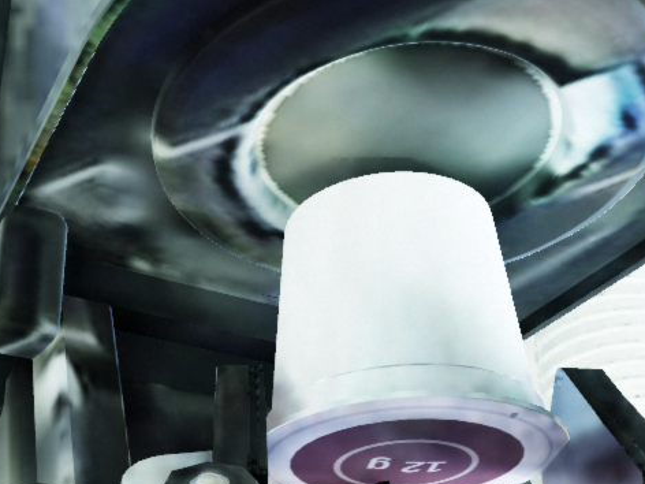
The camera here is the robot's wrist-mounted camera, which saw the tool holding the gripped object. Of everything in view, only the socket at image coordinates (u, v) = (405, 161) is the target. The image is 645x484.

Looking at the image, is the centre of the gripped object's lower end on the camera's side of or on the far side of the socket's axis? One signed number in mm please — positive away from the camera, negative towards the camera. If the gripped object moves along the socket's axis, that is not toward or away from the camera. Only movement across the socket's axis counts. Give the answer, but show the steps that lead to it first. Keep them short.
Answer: Leading end at [386, 228], socket at [405, 161]
Gap along the axis ≈ 2.7 mm
Pushed straight in, it lands at [385, 216]
Its miss has a component of 51.7 px away from the camera
Scale that way ≈ 3.34 px/mm
Offset = 51.7 / 3.34 = 15.5 mm
Final answer: 15.5
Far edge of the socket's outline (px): [412, 248]
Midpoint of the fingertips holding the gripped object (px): [398, 418]
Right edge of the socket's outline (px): [575, 140]
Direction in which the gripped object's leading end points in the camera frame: [0.00, -0.90, 0.44]
